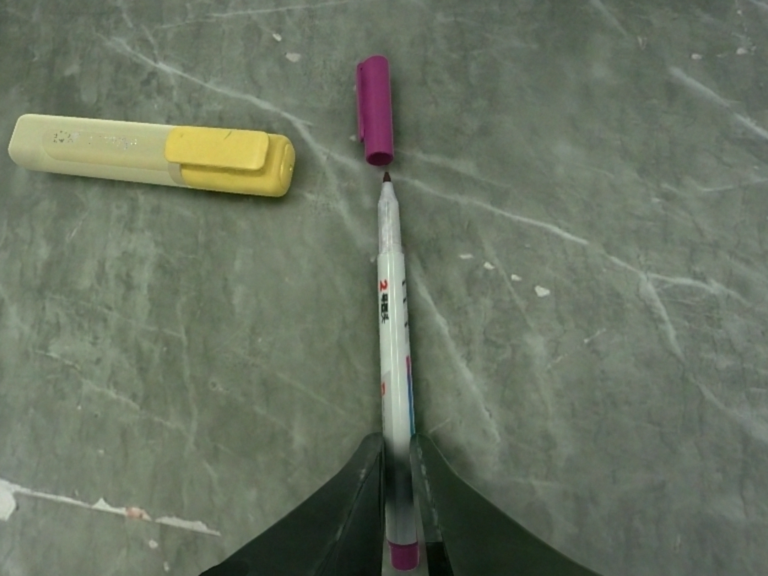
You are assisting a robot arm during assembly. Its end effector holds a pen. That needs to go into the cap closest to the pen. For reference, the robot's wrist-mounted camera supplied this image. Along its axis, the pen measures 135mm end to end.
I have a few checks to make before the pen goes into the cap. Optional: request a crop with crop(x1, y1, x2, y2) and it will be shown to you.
crop(330, 130, 460, 260)
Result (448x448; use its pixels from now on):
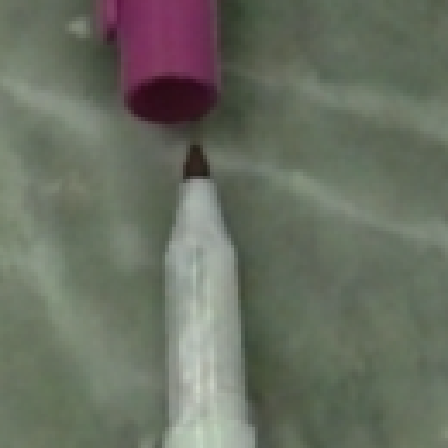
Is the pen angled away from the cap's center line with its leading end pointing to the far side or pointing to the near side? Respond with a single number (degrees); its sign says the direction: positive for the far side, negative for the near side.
4
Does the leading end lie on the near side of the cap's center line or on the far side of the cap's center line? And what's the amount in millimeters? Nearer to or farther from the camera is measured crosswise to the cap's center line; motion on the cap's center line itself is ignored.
4.5 mm to the far side
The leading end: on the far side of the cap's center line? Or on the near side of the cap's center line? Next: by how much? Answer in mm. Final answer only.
4.5 mm to the far side
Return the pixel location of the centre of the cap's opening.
(171, 101)
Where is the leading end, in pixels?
(195, 144)
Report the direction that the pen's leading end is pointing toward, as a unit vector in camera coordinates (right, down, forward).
[-0.04, -0.98, 0.22]
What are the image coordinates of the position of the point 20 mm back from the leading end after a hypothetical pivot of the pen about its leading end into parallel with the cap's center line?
(205, 309)
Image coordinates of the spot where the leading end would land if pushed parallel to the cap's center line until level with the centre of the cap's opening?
(193, 120)
